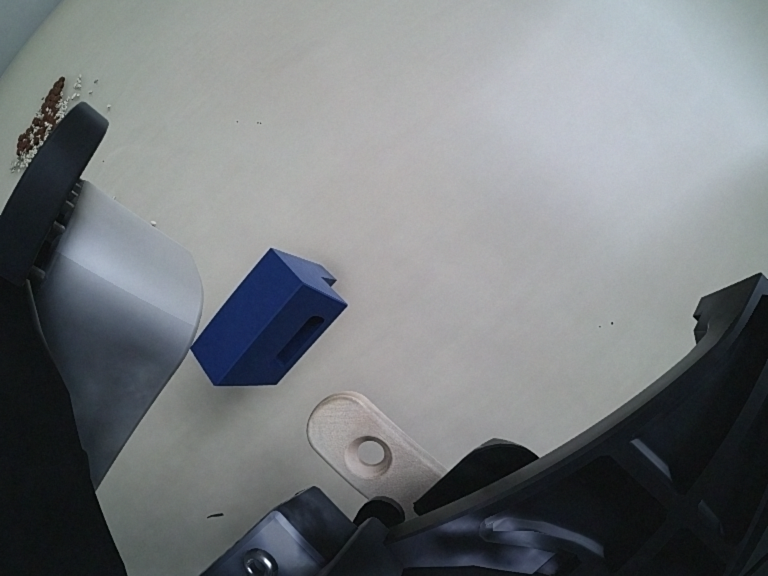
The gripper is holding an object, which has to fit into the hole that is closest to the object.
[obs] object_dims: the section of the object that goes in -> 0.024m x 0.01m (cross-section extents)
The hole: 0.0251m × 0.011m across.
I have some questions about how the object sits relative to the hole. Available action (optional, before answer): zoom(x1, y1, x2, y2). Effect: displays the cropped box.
zoom(160, 230, 480, 550)
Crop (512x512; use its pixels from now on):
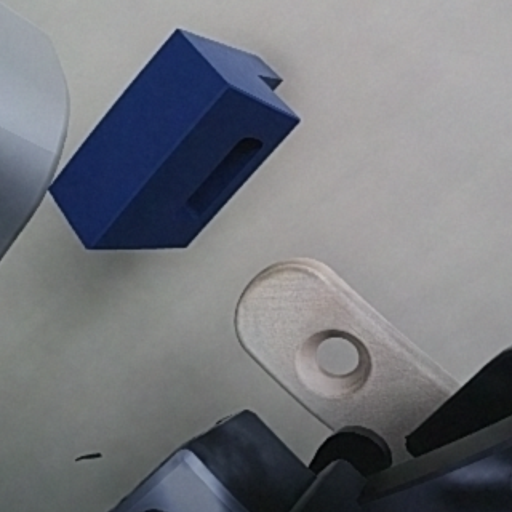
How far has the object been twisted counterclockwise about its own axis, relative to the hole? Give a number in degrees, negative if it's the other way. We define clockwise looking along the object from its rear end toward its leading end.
-1.3
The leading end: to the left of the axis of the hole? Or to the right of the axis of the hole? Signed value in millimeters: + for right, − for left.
-8
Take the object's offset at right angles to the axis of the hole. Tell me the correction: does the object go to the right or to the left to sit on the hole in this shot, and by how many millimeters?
To the right, 8 millimeters
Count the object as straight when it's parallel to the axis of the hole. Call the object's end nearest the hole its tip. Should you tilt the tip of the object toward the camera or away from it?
away
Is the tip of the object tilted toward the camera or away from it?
toward
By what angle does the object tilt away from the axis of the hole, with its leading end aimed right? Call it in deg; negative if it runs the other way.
-3.4
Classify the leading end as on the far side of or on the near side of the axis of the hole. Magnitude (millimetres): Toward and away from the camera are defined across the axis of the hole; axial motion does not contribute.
Far side, 1 mm
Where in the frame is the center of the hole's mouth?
(218, 181)
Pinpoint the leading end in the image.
(254, 277)
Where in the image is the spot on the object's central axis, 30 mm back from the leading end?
(361, 378)
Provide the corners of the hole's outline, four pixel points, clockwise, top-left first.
(244, 135), (266, 142), (195, 221), (169, 220)
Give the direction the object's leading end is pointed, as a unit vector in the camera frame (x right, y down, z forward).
[-0.72, -0.67, 0.17]
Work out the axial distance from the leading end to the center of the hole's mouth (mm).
21 mm
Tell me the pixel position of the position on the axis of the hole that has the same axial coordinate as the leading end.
(281, 252)
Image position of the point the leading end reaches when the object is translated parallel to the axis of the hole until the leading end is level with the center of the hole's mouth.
(192, 204)
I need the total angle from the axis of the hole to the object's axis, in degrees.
9.9°
